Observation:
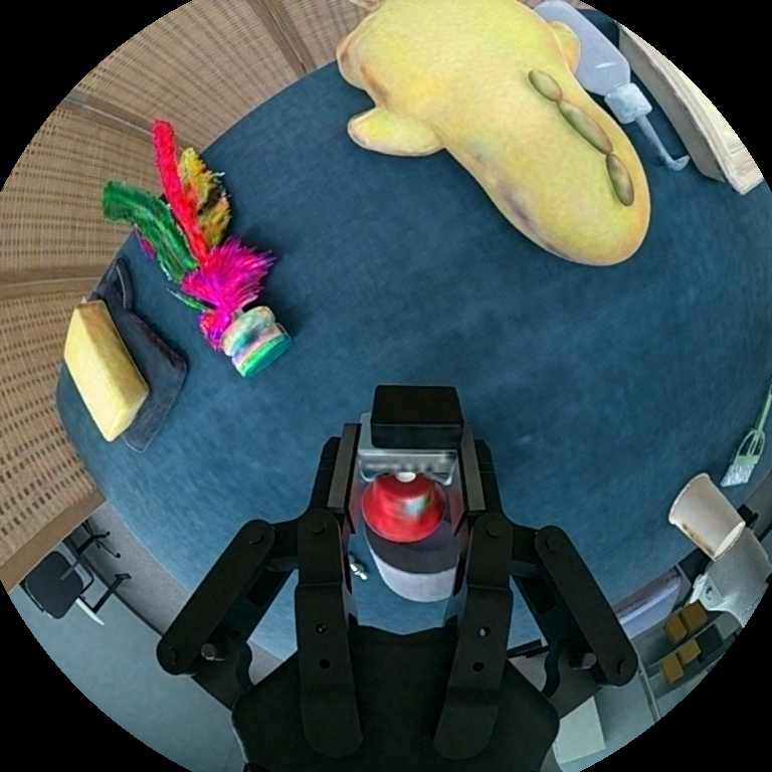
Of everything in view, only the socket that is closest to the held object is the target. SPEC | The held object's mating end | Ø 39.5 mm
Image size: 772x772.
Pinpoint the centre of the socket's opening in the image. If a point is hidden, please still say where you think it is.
(425, 518)

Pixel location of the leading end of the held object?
(403, 507)

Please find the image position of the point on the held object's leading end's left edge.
(363, 509)

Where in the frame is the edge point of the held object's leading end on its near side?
(406, 543)

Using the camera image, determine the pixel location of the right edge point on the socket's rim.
(462, 513)

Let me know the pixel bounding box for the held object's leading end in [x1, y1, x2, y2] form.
[363, 477, 443, 543]

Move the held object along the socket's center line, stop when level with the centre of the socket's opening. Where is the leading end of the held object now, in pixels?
(406, 527)

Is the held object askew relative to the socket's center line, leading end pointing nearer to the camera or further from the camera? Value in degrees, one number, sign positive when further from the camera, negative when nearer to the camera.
+1

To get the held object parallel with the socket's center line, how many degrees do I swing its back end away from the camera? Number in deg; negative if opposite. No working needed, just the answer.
+1

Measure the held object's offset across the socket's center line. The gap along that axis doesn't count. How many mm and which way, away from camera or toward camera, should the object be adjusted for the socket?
4.0 mm away from the camera.

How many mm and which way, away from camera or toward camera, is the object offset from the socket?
4.0 mm toward the camera.

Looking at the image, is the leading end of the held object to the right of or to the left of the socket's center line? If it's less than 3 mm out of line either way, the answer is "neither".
Left

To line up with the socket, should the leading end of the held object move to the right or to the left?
Right

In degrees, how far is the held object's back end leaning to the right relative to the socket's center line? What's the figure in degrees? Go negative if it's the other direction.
+7

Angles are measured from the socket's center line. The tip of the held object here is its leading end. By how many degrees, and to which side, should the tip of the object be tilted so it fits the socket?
7° to the right
